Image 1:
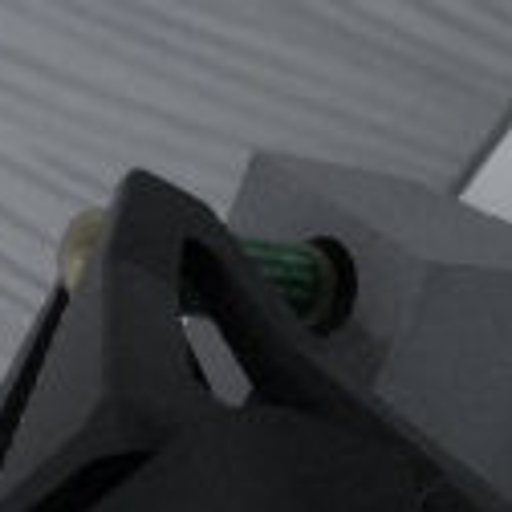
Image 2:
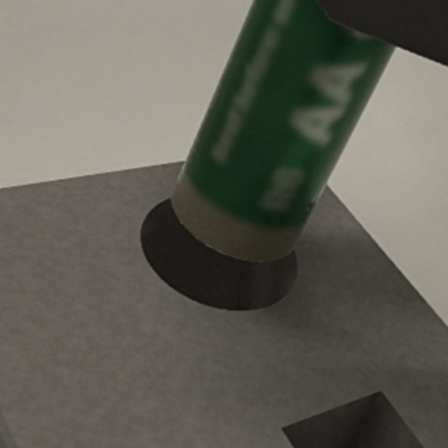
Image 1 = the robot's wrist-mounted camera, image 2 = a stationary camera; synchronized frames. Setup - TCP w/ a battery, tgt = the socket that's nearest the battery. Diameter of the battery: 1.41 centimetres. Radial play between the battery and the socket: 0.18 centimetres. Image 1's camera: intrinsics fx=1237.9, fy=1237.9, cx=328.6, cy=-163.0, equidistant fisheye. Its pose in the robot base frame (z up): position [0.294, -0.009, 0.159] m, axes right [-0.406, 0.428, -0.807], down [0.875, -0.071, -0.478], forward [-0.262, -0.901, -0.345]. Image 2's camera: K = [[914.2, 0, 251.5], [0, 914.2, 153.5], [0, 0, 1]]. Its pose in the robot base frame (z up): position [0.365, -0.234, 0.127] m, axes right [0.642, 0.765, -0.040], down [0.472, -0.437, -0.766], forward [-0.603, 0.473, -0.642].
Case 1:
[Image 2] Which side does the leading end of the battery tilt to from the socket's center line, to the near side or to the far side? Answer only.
Near side

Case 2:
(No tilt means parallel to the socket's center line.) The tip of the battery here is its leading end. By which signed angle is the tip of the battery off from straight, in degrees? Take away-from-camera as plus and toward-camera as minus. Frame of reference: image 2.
-9°

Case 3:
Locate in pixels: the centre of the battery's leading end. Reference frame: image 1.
(304, 286)

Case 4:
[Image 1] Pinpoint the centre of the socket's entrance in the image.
(319, 287)

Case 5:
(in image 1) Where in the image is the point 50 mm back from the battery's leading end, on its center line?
(84, 255)

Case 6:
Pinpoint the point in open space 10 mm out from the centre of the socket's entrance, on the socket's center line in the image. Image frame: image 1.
(275, 282)

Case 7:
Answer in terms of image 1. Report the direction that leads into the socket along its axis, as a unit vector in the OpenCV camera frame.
[0.71, 0.32, 0.63]

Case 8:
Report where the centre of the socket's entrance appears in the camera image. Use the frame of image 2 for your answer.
(220, 248)

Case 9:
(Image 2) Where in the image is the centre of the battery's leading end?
(231, 223)

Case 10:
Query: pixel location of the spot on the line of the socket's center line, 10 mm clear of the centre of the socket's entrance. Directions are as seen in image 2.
(247, 179)

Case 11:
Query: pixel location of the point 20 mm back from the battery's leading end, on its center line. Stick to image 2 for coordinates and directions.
(306, 60)

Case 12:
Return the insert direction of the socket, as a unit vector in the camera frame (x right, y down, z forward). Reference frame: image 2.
[-0.29, 0.76, 0.58]

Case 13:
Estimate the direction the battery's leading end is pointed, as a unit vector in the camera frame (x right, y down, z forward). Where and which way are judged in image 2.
[-0.37, 0.81, 0.44]

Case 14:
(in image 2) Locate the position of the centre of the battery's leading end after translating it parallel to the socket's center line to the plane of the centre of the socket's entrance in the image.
(221, 248)

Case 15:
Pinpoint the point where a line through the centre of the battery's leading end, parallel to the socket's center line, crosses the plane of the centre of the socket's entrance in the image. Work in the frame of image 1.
(320, 287)
